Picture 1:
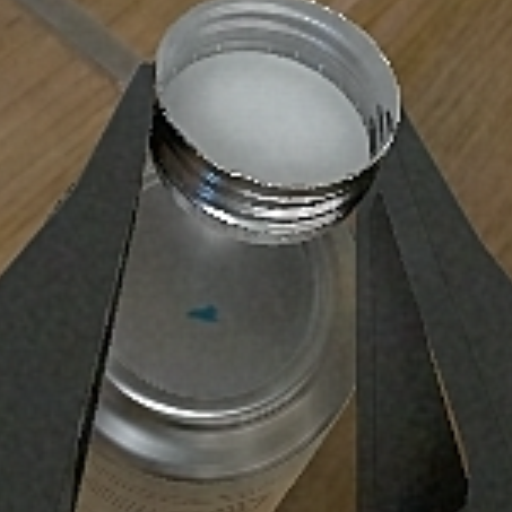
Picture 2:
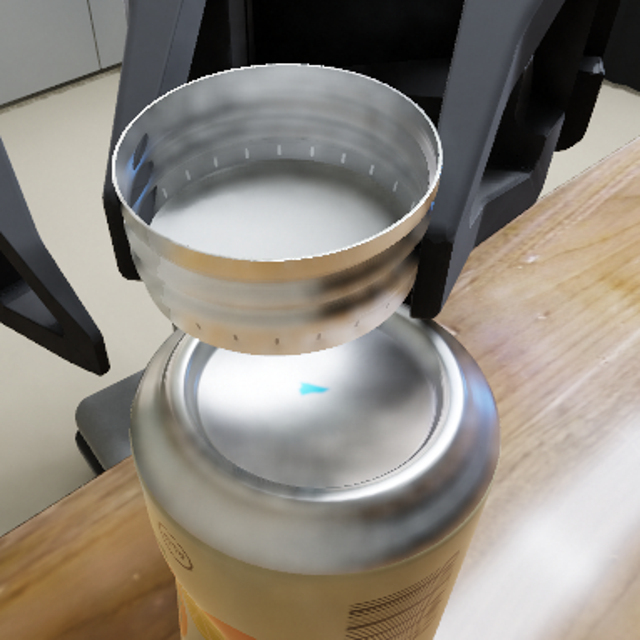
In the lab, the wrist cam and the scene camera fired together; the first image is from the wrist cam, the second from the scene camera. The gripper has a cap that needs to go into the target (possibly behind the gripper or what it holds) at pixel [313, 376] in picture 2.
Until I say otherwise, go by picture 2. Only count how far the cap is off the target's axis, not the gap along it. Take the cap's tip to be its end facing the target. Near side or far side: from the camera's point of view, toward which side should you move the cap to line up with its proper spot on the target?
Far side
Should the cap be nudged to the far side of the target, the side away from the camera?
Yes
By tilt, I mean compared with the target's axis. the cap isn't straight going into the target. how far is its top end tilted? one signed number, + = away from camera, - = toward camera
-4°
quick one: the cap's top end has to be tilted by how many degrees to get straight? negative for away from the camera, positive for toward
-4°
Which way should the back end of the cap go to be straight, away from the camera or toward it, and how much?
Away from the camera, 4 degrees.
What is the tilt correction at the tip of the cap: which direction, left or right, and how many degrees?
Left, 2°
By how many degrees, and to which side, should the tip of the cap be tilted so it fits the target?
2° to the left
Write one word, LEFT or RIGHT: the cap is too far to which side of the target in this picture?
LEFT
